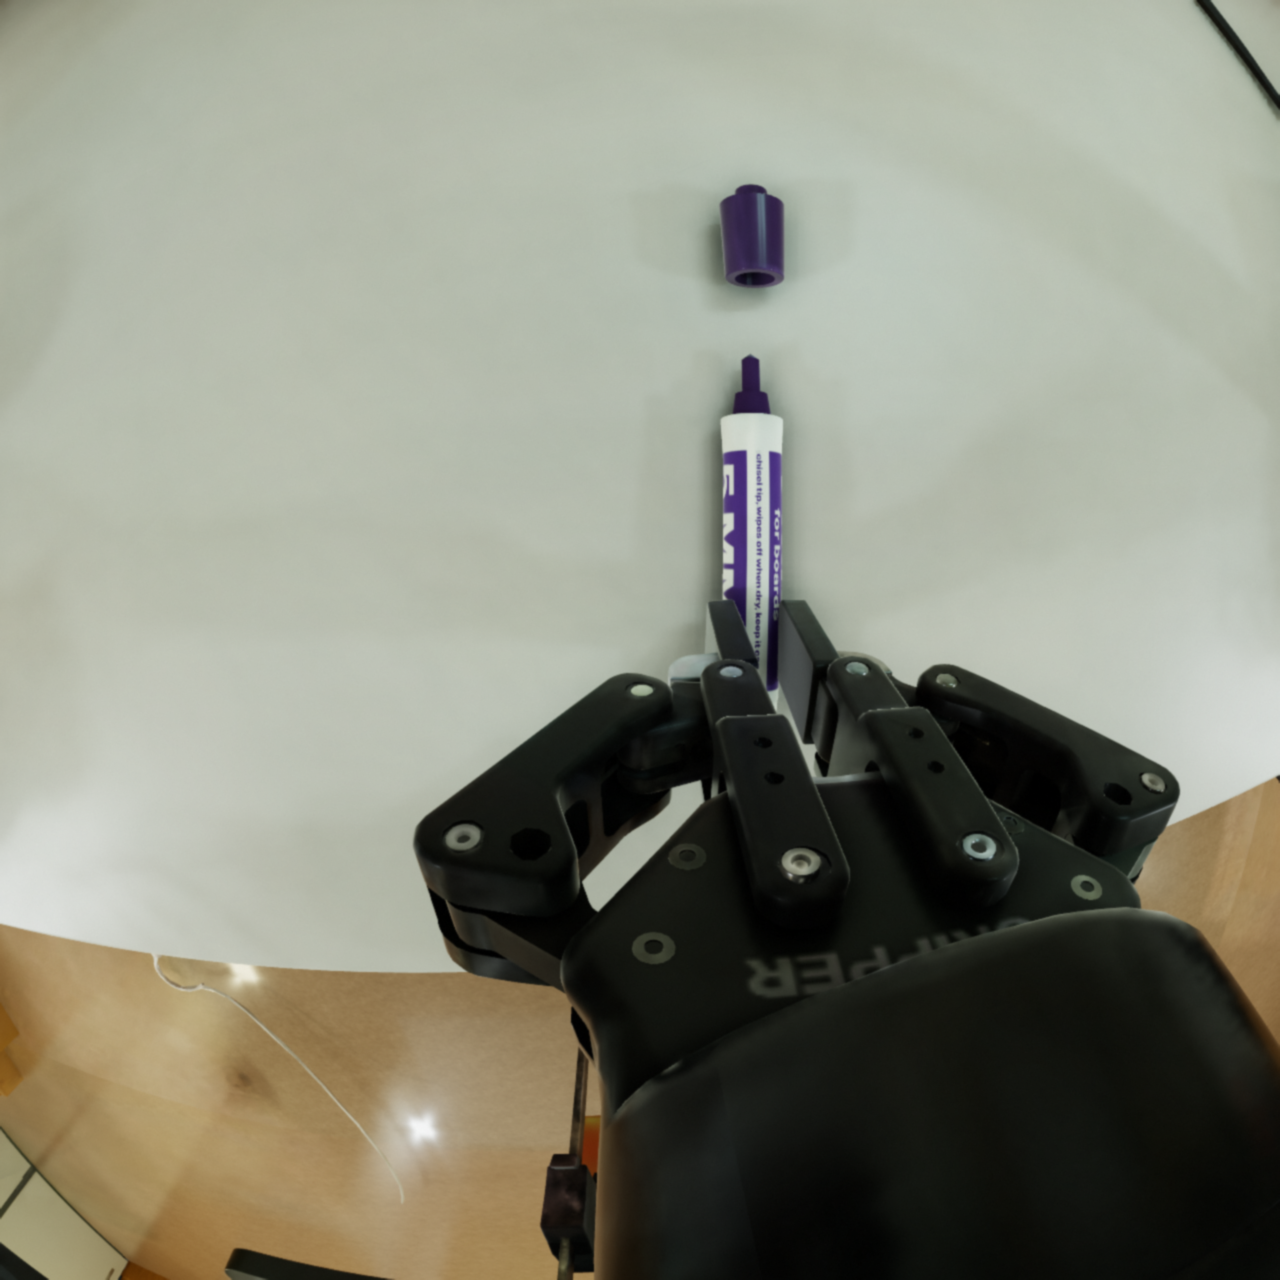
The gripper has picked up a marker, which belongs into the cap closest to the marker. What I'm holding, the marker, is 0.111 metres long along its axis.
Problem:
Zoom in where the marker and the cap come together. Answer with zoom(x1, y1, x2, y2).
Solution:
zoom(610, 220, 880, 490)
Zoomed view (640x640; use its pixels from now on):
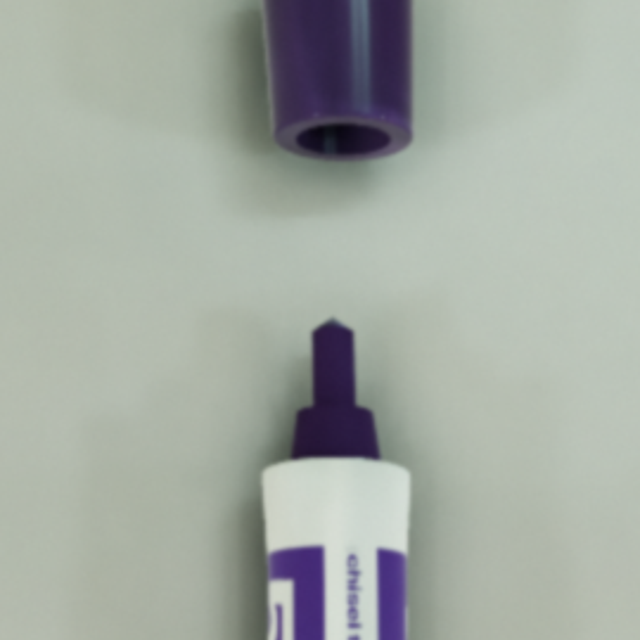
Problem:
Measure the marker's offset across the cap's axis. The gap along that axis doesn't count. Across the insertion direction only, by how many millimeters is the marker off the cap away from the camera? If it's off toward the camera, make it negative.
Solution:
+2.4 mm
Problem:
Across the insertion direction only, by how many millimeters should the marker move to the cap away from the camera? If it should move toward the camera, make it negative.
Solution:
-2.4 mm
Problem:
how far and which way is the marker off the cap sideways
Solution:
1.8 mm left
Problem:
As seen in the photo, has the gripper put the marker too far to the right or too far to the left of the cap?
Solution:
It has put it too far to the left.
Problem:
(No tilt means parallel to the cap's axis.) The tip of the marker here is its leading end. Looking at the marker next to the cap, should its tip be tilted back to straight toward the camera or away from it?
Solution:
Its tip should be tilted back toward the camera.
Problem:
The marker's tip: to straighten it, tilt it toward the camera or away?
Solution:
Toward, by 4°.
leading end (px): (332, 317)
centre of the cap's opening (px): (343, 139)
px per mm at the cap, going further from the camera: 2.8
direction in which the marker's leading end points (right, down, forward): [0.00, -0.99, -0.14]
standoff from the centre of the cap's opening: 21.9 mm
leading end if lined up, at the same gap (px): (348, 312)
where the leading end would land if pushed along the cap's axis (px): (327, 146)
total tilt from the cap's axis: 4 deg
